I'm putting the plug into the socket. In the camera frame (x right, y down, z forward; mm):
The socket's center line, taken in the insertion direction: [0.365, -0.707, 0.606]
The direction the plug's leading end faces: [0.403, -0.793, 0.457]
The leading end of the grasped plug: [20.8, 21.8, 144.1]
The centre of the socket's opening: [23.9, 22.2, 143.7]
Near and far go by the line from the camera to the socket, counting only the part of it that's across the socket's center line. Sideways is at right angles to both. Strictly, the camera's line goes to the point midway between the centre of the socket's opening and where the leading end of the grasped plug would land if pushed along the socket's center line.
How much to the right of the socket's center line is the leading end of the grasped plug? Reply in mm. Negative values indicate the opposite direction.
-3.1
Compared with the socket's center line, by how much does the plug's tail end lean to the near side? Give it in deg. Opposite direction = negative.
-10
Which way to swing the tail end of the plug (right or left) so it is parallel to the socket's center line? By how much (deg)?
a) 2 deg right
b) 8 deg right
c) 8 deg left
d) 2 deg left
a
